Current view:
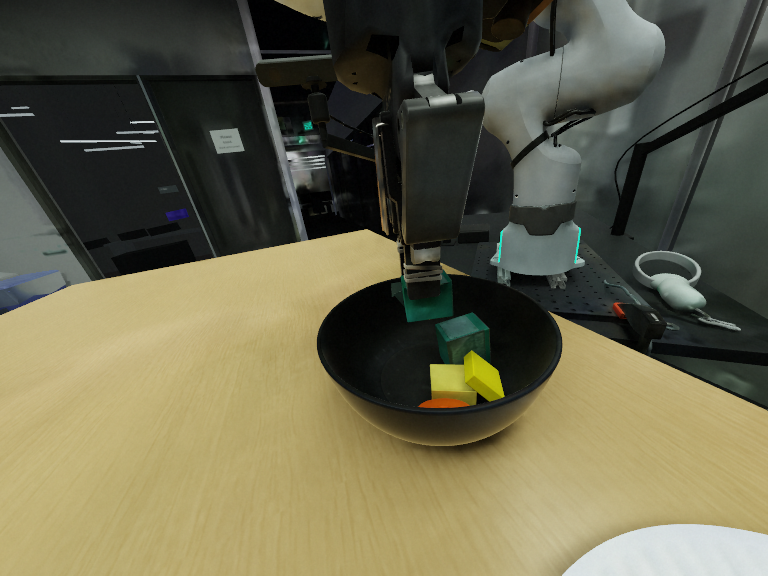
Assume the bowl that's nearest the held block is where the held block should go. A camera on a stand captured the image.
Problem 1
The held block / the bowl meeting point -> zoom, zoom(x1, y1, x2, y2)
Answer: zoom(280, 156, 700, 576)
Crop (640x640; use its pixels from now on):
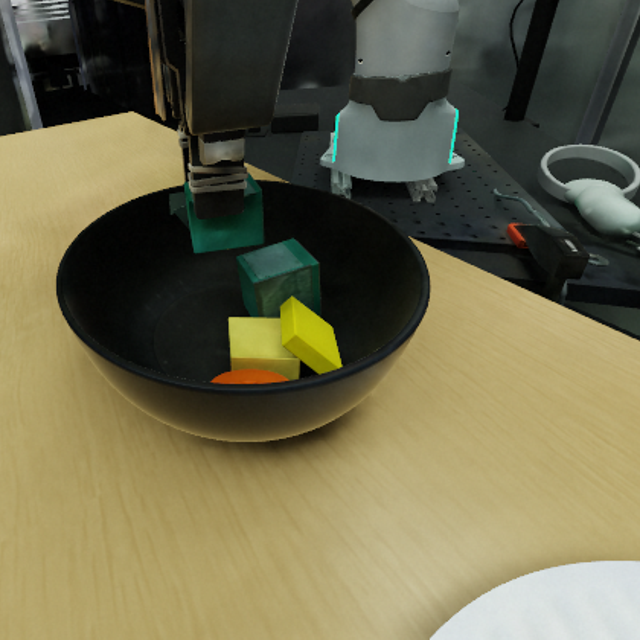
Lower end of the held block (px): [223, 236]
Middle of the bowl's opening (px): [224, 241]
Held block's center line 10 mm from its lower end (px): [222, 219]
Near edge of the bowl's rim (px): [232, 383]
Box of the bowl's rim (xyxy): [62, 180, 419, 382]
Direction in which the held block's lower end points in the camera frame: [0.15, 0.91, 0.38]
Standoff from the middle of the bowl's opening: 3.0 mm
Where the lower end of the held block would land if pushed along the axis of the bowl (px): [223, 241]
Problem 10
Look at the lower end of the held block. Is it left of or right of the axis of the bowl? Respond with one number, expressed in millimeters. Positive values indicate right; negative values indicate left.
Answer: -0.2
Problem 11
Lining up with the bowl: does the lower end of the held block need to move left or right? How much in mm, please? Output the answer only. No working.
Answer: Right, 0.2 mm
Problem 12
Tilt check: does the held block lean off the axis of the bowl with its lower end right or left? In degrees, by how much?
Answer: Right, 2°
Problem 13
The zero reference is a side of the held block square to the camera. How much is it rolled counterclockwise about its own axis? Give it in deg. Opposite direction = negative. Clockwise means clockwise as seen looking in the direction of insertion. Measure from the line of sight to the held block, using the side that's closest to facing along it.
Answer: 7
